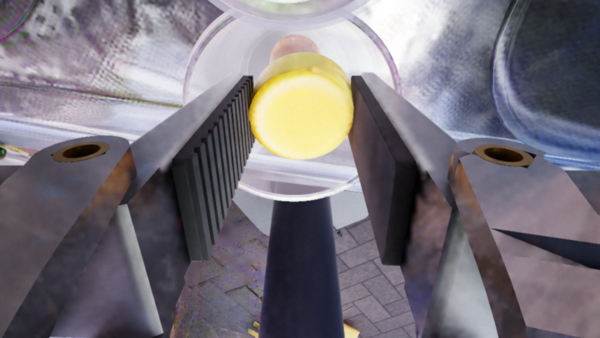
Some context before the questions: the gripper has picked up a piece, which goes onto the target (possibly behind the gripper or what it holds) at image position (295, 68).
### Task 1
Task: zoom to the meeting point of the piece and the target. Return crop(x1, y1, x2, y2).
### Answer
crop(210, 0, 380, 170)
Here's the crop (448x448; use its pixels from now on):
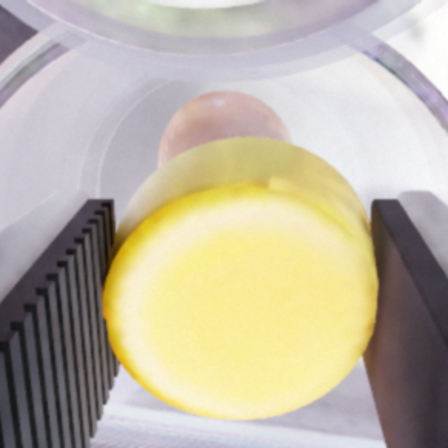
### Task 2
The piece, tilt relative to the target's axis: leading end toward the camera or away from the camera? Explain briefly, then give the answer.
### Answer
If it were straight, the piece would be seen about 22° from end-on
It's seen about 29° from end-on
Its back end leans 29 - 22 = 7° away from the camera, so its leading end points toward the camera
Answer: Toward
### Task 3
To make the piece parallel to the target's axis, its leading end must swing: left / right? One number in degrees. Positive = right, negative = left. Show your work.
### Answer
Leading end at [242, 256]
10 mm back along its center line: [242, 299]
If it were straight, that would be at [242, 290]
The difference has a component of 0.3 px right
At about 8.58 px/mm, that's 0.3 / 8.58 = 0.0 mm
Its back end leans asin(0.0 / 10) = 0° that way
Answer: 0
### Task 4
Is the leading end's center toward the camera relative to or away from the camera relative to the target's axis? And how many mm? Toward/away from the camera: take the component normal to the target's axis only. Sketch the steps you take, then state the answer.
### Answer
Leading end at [242, 256], target at [224, 179]
Gap along the axis ≈ 45.0 mm
Pushed straight on, it lands at [242, 152]
Its miss has a component of 27.3 px toward the camera
Scale that way ≈ 5.96 px/mm
Offset = 27.3 / 5.96 = 4.6 mm
Answer: 4.6 mm toward
